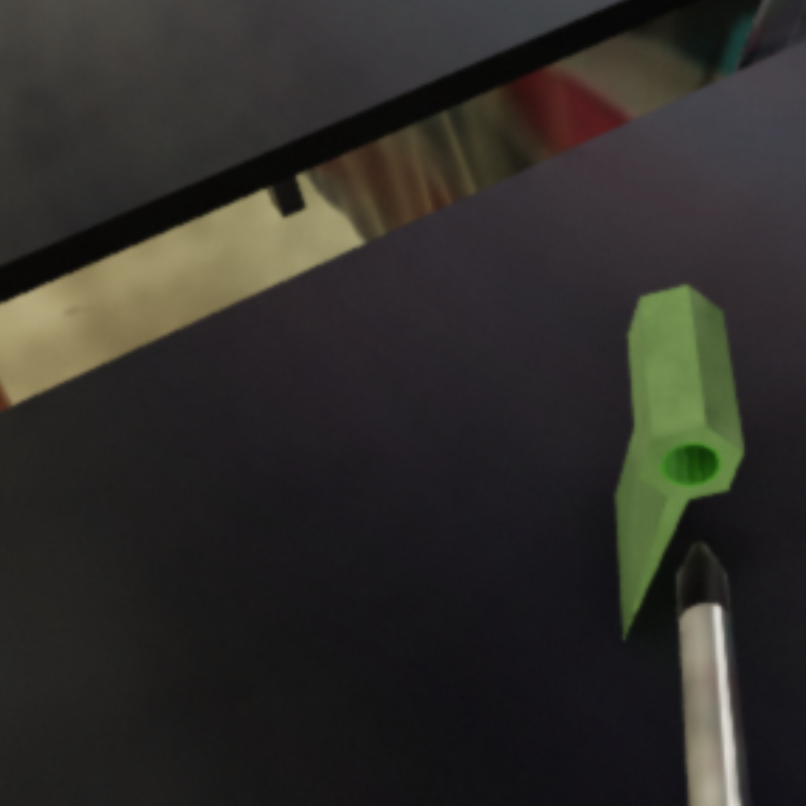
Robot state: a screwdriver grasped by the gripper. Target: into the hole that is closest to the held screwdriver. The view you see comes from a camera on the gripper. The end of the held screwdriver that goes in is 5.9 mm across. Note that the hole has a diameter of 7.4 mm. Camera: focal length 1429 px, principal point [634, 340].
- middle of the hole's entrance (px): [691, 464]
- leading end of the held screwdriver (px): [699, 546]
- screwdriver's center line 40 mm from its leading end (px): [716, 774]
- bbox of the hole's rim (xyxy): [664, 444, 718, 484]
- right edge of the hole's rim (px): [718, 461]
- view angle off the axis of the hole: 45°
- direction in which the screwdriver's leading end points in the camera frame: [0.00, -0.41, 0.91]
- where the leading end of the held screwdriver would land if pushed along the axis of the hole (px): [686, 434]
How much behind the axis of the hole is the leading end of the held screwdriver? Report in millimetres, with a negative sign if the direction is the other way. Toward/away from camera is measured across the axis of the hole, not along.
-5.6
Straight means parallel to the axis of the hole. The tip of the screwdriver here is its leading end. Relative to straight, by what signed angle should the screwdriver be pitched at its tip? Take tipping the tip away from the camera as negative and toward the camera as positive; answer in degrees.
+15°
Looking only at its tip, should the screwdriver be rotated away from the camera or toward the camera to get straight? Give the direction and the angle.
Toward the camera, 15°
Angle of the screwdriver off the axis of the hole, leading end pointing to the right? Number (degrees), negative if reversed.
1
